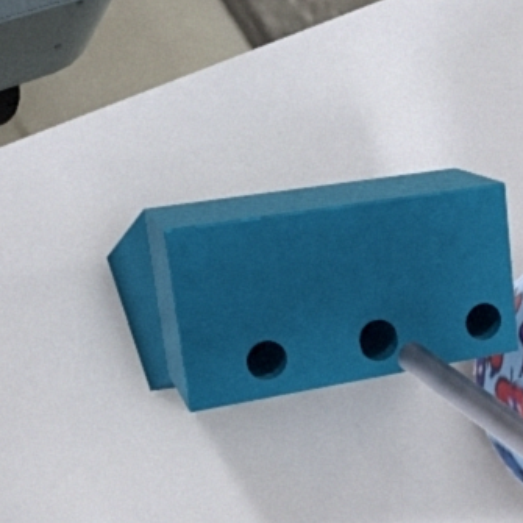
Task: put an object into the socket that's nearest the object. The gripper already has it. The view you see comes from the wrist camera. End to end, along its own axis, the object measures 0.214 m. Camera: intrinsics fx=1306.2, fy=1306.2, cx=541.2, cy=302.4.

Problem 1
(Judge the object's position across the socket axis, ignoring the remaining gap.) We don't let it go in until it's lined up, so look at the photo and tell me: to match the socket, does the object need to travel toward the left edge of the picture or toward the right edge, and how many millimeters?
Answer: Toward the right edge, 1 mm
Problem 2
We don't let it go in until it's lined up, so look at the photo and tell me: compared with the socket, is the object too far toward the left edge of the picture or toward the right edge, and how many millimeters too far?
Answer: Toward the left edge, 1 mm
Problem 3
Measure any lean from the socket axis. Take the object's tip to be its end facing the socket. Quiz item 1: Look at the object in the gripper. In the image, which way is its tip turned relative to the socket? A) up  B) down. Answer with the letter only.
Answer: A
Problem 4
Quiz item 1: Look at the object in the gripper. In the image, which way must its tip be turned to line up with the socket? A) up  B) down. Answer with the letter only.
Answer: B
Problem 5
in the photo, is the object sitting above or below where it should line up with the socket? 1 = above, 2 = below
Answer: 1
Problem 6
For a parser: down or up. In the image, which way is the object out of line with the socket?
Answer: up
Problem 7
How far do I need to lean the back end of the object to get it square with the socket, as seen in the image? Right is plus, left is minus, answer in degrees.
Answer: -11°
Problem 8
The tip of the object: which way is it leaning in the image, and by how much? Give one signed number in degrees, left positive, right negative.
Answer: 11°
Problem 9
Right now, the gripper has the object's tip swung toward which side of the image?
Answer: Left
